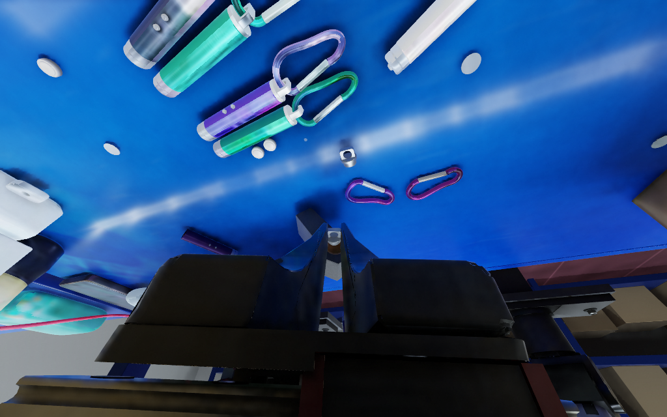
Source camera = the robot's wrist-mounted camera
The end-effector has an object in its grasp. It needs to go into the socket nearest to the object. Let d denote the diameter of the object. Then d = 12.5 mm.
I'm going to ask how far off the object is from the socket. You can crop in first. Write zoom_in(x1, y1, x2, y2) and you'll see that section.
zoom_in(290, 190, 390, 290)
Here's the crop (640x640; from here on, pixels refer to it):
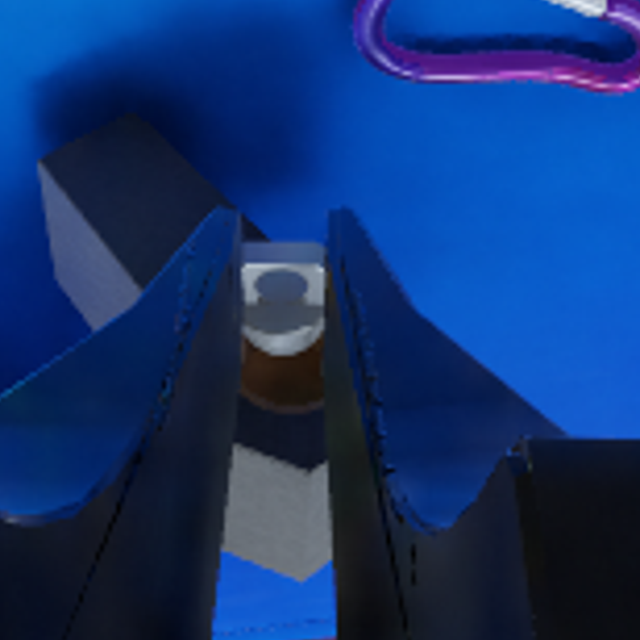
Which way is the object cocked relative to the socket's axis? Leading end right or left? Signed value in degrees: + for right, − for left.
2
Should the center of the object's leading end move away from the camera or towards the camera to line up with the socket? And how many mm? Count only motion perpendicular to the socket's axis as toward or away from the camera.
Away, 4 mm
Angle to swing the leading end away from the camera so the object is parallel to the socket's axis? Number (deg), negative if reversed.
1
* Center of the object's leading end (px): (282, 322)
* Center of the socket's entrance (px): (290, 355)
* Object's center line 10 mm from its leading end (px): (281, 271)
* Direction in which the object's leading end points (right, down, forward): [0.01, 0.71, 0.71]
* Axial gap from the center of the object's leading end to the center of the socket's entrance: 13 mm
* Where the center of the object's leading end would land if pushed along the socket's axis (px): (279, 383)
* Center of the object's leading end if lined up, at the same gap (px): (294, 294)
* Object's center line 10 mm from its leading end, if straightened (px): (284, 273)
